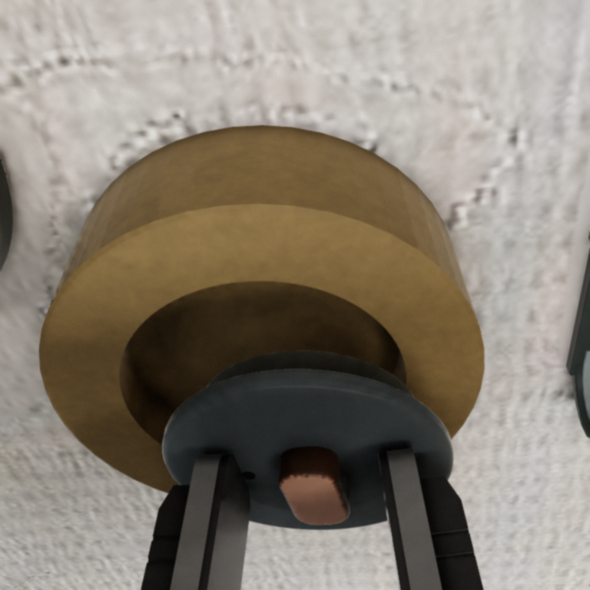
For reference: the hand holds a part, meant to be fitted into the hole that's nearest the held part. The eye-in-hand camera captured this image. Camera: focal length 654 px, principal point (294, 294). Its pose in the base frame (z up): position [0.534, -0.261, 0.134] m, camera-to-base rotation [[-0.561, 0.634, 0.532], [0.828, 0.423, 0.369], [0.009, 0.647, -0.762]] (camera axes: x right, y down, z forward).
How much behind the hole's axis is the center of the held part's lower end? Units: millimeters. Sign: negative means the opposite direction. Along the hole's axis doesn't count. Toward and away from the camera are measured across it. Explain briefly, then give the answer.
Leading end at (308, 418), hole at (263, 391)
Gap along the axis ≈ 7.7 mm
Pushed straight in, it lands at (307, 391)
Its miss has a component of 0.5 px away from the viewer
Scale that way ≈ 2.87 px/mm
Offset = 0.5 / 2.87 = 0.2 mm
Final answer: 0.2
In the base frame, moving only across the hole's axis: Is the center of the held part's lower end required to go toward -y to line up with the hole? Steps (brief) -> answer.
Move to the right ≈ -10.2 mm, along [-0.55, 0.83, 0.00]
Move away from the viewer ≈ -0.2 mm, along [0.83, 0.55, 0.00]
y: -10.2 × 0.83 + -0.2 × 0.55 = -8.6 mm
Final answer: Yes
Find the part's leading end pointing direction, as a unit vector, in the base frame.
[-0.13, -0.01, -0.99]
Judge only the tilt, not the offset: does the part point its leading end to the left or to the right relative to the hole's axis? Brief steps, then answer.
Leading end at (308, 418)
10 mm back along its center line: (306, 458)
If it were straight, that would be at (309, 455)
The difference has a component of 2.9 px to the left
At about 4.71 px/mm, that's 2.9 / 4.71 = 0.6 mm
Its tail end leans asin(0.6 / 10) = 3° that way, so its leading end points to the right
Final answer: Right
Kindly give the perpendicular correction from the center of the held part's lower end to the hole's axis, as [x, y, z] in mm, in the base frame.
[5.5, -8.6, 0.0]
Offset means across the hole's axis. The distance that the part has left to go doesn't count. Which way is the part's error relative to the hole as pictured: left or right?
Right
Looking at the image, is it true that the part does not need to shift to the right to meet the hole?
Yes
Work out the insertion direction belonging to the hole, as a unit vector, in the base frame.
[0.00, 0.00, -1.00]
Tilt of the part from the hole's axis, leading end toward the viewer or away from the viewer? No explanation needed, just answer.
Toward
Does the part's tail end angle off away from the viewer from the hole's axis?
Yes
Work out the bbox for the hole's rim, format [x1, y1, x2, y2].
[119, 281, 406, 474]
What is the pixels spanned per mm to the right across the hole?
4.3
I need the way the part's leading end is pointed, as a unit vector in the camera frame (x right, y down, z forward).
[0.05, -0.73, 0.68]
